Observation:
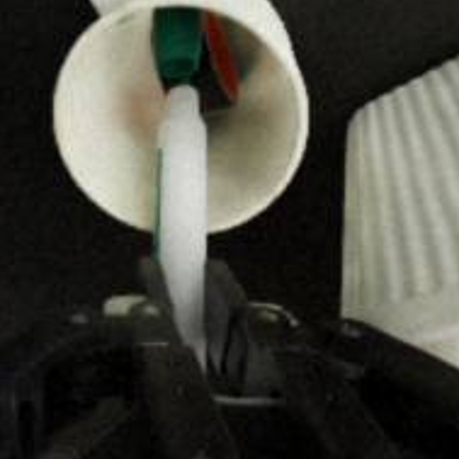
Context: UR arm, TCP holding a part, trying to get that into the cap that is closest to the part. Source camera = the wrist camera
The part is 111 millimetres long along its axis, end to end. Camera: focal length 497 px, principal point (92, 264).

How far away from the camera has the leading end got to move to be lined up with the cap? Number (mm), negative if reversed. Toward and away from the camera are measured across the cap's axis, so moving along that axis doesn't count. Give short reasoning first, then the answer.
Leading end at (182, 76), cap at (176, 66)
Gap along the axis ≈ 3.0 mm
Pushed straight in, it lands at (183, 69)
Its miss has a component of 2.4 px farther from the camera
Scale that way ≈ 1.35 px/mm
Offset = 2.4 / 1.35 = 1.8 mm
So: -1.8
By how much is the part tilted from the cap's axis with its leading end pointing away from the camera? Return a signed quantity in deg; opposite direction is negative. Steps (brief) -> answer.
If it were straight, the part would be seen about 62° from end-on
It's seen about 56° from end-on
Its tail end leans 62 - 56 = 6° closer to the camera, so its leading end points farther from the camera
So: 6
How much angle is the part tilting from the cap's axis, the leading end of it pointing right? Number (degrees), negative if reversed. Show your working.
Leading end at (182, 76)
50 mm back along its center line: (180, 201)
If it were straight, that would be at (178, 205)
The difference has a component of 2.0 px right
At about 2.8 px/mm, that's 2.0 / 2.8 = 0.7 mm
Its tail end leans asin(0.7 / 50) = 1° that way, so its leading end points left
So: -1
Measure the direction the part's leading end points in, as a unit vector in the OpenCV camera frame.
[0.06, -0.97, 0.22]
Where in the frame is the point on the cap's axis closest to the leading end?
(176, 74)
